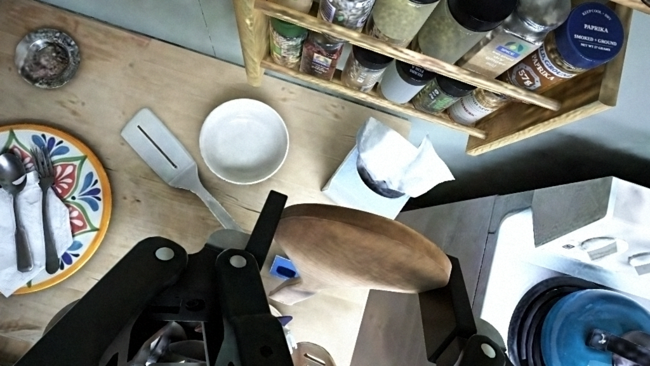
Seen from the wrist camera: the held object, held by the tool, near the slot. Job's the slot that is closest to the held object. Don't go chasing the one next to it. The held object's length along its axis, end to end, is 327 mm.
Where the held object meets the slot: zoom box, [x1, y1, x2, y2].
[220, 230, 330, 340]
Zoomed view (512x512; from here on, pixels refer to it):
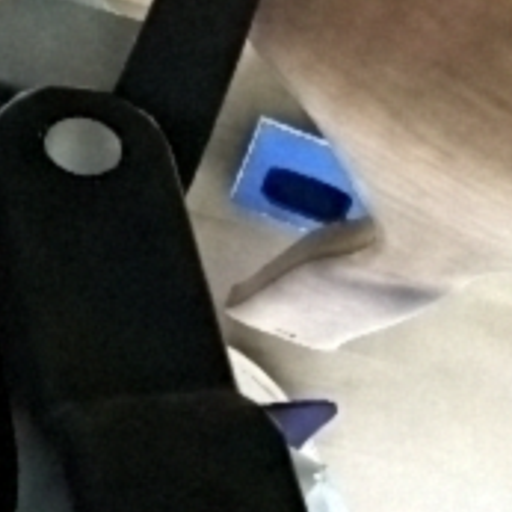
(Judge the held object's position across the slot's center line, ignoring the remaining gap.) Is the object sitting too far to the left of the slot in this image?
Yes
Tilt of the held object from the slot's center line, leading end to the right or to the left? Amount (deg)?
4.7° left
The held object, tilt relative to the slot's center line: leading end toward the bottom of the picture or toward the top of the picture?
down
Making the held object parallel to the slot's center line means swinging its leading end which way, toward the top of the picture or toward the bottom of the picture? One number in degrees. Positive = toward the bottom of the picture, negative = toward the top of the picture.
-11.9
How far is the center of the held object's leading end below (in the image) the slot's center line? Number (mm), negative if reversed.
6
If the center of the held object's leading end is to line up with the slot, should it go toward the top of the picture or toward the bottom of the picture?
up
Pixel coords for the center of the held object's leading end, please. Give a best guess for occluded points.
[279, 318]
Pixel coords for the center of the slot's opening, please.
[306, 196]
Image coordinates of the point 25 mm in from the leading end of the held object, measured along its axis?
[292, 311]
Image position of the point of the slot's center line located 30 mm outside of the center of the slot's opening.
[309, 204]
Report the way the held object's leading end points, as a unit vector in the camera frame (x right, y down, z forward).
[-0.21, 0.33, 0.92]
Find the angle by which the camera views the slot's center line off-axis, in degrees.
5.6
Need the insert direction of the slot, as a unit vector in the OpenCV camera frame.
[-0.13, 0.13, 0.98]
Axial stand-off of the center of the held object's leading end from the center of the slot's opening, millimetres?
Hard to tell from nearly end-on: about 181 to 249 mm. A look from the side would settle it.
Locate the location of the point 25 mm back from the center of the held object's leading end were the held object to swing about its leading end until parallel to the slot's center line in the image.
[282, 336]
